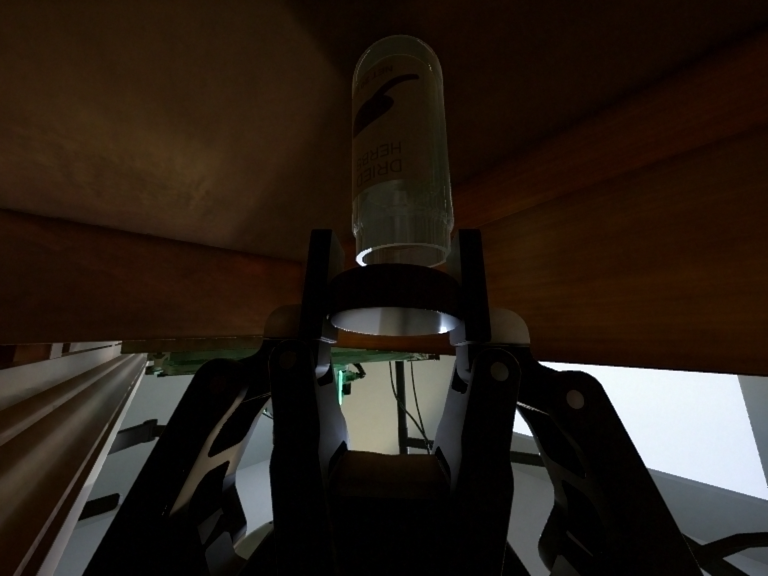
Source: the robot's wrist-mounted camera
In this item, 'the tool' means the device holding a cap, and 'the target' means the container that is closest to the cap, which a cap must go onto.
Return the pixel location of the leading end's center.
[394, 291]

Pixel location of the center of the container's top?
[403, 259]

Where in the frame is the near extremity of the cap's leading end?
[391, 262]

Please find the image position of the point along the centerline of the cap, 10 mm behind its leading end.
[393, 318]

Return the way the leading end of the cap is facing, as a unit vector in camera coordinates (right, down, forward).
[0.03, -0.93, 0.36]

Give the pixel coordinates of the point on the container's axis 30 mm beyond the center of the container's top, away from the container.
[406, 334]

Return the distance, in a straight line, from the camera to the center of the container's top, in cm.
9.9 cm

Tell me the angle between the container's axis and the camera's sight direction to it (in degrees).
74

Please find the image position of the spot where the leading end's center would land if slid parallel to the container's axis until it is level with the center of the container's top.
[392, 250]

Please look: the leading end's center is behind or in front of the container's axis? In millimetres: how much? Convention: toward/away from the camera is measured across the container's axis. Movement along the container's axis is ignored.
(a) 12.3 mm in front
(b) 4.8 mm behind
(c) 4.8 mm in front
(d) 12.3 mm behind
a

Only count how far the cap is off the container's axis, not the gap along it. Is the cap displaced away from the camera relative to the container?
No

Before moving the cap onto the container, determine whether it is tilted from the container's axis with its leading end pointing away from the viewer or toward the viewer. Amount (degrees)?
11° away

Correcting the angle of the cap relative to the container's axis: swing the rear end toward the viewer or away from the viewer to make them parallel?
away

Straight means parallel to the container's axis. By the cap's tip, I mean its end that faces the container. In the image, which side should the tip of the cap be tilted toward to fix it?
Left

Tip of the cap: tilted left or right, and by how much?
Right by 3°
